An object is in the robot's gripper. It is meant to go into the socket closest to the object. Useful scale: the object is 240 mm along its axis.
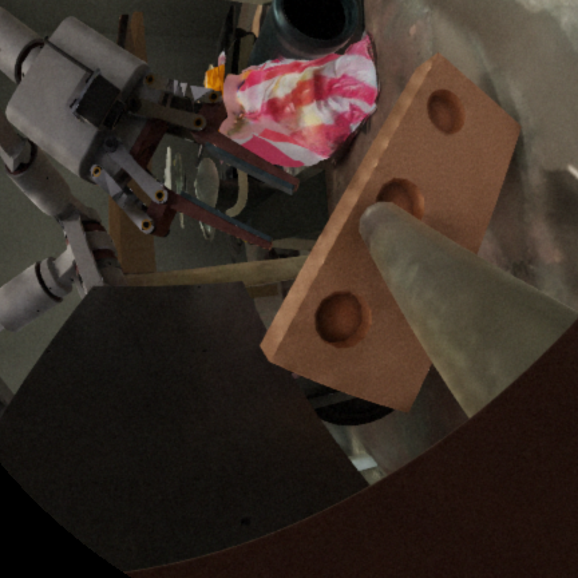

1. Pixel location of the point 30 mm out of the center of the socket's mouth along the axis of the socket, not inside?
(428, 200)

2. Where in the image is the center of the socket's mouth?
(401, 205)

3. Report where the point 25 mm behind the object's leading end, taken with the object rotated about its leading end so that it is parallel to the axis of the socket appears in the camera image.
(406, 223)

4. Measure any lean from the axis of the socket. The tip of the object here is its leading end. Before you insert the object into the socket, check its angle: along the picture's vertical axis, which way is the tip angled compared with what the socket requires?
Up

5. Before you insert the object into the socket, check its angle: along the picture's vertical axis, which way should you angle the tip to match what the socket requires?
Down

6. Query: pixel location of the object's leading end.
(383, 225)

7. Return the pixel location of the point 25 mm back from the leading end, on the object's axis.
(392, 236)

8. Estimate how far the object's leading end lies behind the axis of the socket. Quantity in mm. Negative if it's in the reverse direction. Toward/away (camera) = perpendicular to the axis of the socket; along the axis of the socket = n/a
-18

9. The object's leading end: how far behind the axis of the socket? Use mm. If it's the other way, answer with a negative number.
-18

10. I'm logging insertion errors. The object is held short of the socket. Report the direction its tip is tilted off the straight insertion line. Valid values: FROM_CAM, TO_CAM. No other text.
FROM_CAM

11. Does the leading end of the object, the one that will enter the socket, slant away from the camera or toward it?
away
